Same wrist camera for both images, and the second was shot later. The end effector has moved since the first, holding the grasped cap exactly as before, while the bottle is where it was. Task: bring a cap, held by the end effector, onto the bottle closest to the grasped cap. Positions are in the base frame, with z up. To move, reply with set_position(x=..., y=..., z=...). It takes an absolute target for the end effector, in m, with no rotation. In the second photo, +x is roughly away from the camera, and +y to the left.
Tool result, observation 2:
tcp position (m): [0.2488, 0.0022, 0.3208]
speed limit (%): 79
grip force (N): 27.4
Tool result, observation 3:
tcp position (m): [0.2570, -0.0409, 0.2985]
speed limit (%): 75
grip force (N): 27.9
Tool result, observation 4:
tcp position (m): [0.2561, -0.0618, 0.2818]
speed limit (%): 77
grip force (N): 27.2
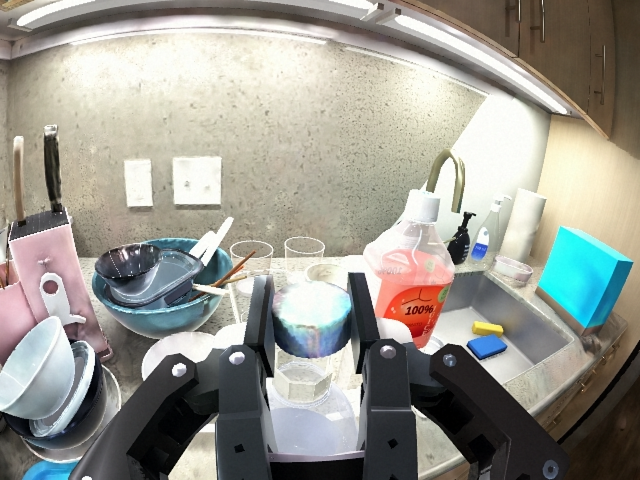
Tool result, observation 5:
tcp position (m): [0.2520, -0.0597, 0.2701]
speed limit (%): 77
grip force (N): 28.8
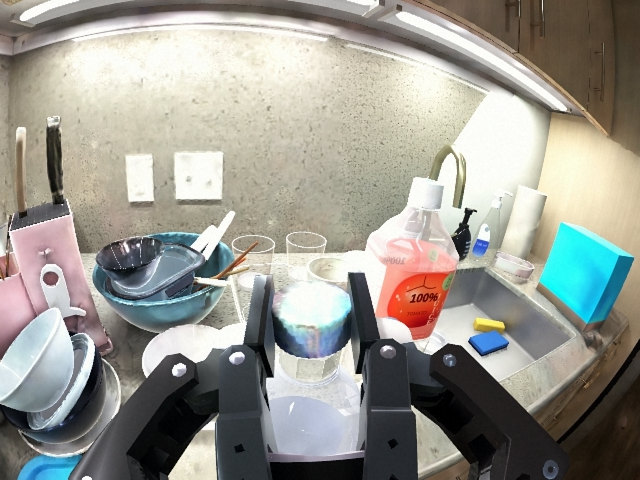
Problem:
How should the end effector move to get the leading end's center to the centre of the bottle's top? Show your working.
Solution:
Now at [0.2520, -0.0597, 0.2701]
Move by [0.0005, -0.0002, -0.0045]
x: 0.2520 + 0.0005 = 0.2525
y: -0.0597 - 0.0002 = -0.0599
z: 0.2701 - 0.0045 = 0.2656
Answer: set_position(x=0.2525, y=-0.0599, z=0.2656)
